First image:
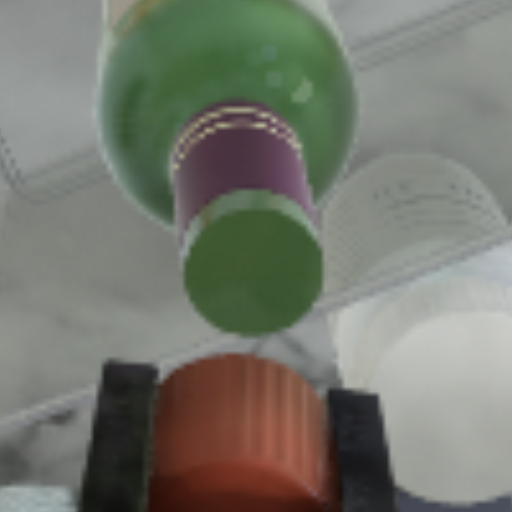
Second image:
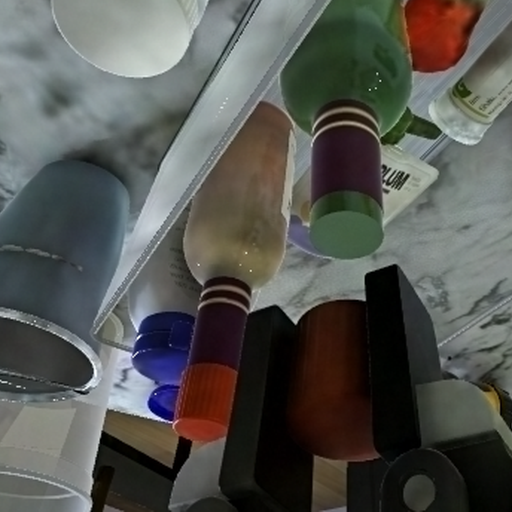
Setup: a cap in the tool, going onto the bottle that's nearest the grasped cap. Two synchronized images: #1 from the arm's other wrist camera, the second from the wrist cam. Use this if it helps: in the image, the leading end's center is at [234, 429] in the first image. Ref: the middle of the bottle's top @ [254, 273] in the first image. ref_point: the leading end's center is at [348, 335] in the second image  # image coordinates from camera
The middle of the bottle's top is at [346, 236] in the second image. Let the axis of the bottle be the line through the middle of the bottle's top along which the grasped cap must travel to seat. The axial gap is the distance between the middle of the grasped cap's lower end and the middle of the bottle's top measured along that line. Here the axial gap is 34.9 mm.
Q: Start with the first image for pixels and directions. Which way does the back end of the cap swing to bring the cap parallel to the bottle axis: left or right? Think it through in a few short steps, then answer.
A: Leading end at [234, 429]
10 mm back along its center line: [233, 477]
If it were straight, that would be at [238, 469]
The difference has a component of 6.8 px left
At about 8.25 px/mm, that's 6.8 / 8.25 = 0.8 mm
Its back end leans asin(0.8 / 10) = 5° that way, so its leading end points right
=> Right

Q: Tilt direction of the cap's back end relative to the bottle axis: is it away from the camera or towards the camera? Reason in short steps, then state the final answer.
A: If it were straight, the cap would be seen about 30° from end-on
It's seen about 36° from end-on
Its back end leans 36 - 30 = 6° away from the camera, so its leading end points towards the camera
=> Away

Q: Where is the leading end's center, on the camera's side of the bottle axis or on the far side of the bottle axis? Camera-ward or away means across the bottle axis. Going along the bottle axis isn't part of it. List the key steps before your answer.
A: The first image: leading end at [234, 429], bottle at [254, 273]
The second image: leading end at [348, 335], bottle at [346, 236]
Let g be the gap along the axis, d the offset away from the first image's camera, and s the offset to the right in the first image
s ≈ -5.5 mm
In the first image it looks 19.3 mm out along the axis: 0.41 g + 0.91 d + 0.03 s = 19.3
In the second image it looks 21.5 mm out along the axis: 0.76 g - 0.49 d + 0.42 s = 21.5
Solving: g = 35.0 mm, d = 5.6 mm
=> Far side
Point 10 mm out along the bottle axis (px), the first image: [258, 302]
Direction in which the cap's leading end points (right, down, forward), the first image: [-0.03, -0.33, 0.94]
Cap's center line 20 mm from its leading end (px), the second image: [348, 421]
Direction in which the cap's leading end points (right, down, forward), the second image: [0.02, -0.55, 0.83]
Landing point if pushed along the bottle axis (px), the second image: [348, 217]
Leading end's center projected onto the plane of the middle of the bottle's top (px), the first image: [221, 313]

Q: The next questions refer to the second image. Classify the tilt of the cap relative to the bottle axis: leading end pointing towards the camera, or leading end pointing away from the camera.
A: Away

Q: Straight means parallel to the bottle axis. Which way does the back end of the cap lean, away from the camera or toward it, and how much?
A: Toward the camera, 8 degrees.

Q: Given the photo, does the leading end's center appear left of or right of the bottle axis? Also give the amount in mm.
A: Right, 0.5 mm
